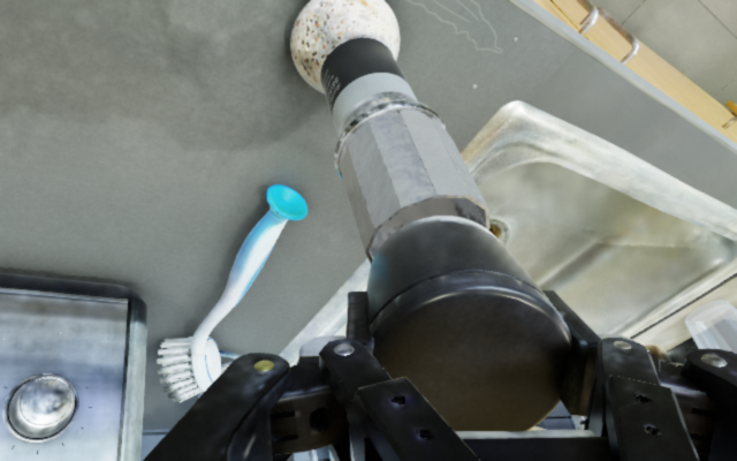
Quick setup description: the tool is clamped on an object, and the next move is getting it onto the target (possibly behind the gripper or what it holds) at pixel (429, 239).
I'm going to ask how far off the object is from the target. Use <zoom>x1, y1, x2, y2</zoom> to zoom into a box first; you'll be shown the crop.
<zoom>260, 141, 580, 461</zoom>
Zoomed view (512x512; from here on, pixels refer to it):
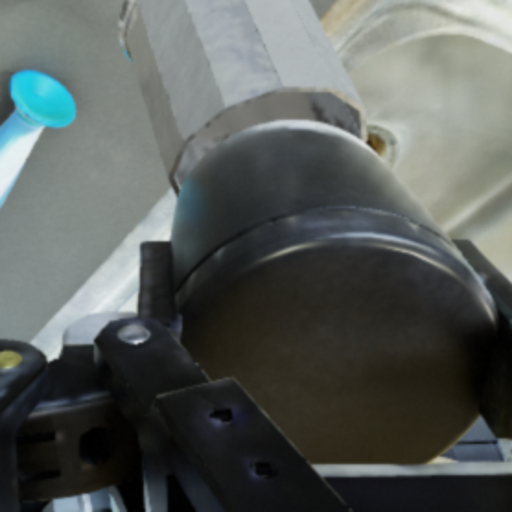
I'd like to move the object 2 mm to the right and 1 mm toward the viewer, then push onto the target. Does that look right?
No. Swing the object's rear end 4° to the right and 27° away from the viewer, pivoting on its leading end. Then make that move, and push it straight on.
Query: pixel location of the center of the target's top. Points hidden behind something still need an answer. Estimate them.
(270, 158)
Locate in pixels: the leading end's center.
(284, 218)
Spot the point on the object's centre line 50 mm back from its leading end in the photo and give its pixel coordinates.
(326, 374)
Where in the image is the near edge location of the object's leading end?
(250, 124)
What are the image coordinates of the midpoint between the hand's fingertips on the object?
(298, 278)
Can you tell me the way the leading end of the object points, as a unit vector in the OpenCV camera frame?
[-0.02, -0.45, 0.89]
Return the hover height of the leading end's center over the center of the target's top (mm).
16 mm
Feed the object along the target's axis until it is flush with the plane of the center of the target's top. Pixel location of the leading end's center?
(262, 163)
